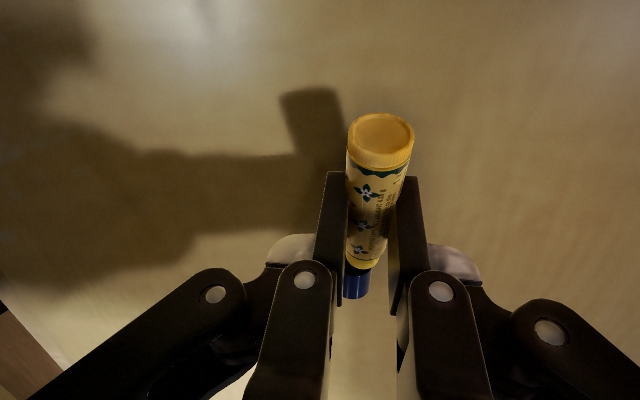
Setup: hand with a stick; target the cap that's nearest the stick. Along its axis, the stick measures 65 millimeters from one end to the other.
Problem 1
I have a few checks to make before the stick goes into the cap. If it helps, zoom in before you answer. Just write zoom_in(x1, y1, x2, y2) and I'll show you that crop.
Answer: zoom_in(250, 110, 460, 320)
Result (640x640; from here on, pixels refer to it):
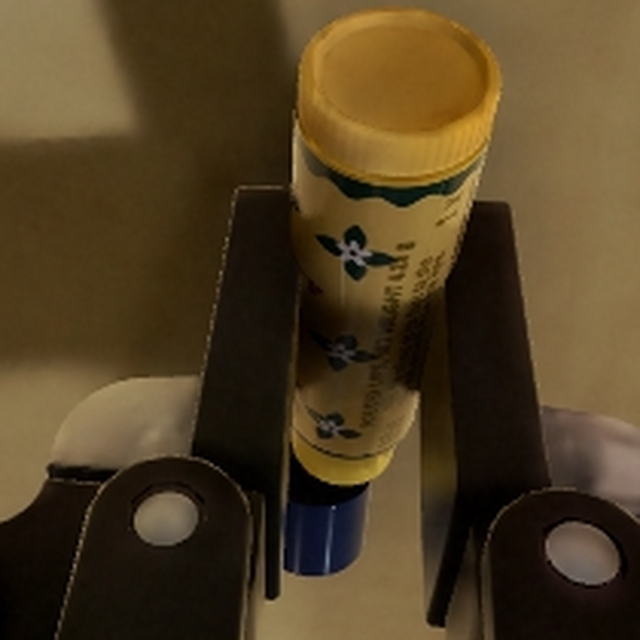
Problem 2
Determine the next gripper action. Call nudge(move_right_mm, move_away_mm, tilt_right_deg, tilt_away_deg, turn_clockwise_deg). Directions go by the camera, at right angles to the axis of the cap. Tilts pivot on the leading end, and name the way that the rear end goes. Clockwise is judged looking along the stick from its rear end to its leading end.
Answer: nudge(-3.5, 0.1, -1, 20, 0)
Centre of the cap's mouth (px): [314, 463]
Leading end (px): [341, 443]
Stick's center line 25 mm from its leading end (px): [357, 342]
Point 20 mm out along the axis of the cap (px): [321, 346]
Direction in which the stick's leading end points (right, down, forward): [0.04, 0.59, 0.80]
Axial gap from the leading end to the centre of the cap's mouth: 4.3 mm
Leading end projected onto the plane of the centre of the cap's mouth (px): [340, 466]
